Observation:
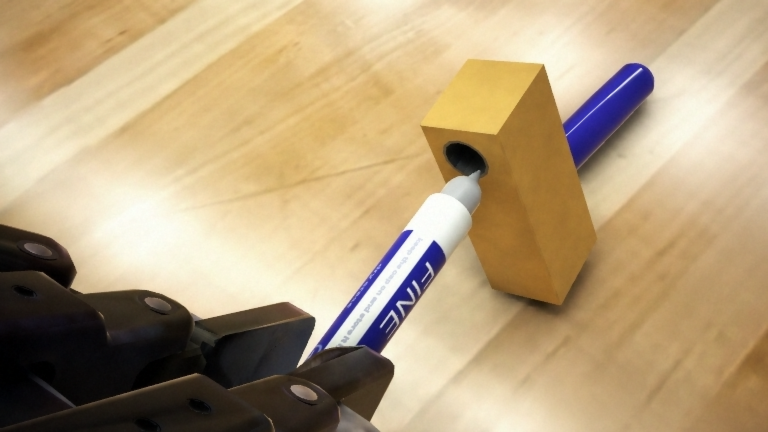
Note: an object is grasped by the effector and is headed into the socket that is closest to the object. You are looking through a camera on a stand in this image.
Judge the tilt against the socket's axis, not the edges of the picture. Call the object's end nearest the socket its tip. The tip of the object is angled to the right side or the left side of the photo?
It is angled to the right side.
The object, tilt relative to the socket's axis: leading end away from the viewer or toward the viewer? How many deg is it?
away, 5°
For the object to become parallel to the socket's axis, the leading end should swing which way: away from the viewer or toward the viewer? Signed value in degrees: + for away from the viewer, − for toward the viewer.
-5
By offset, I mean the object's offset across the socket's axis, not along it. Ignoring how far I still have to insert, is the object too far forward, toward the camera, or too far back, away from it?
It's too far forward.
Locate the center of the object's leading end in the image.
(479, 171)
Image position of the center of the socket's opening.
(465, 159)
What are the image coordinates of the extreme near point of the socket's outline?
(472, 148)
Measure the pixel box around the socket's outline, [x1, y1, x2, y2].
[445, 143, 485, 175]
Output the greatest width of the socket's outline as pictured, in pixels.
45 px
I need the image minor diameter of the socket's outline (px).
25 px
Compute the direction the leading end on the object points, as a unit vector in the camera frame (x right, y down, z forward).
[0.52, -0.66, 0.55]
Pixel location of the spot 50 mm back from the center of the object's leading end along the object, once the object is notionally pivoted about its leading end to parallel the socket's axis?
(368, 338)
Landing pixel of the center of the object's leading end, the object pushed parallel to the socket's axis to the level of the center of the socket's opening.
(482, 166)
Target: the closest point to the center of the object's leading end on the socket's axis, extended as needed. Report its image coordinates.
(462, 164)
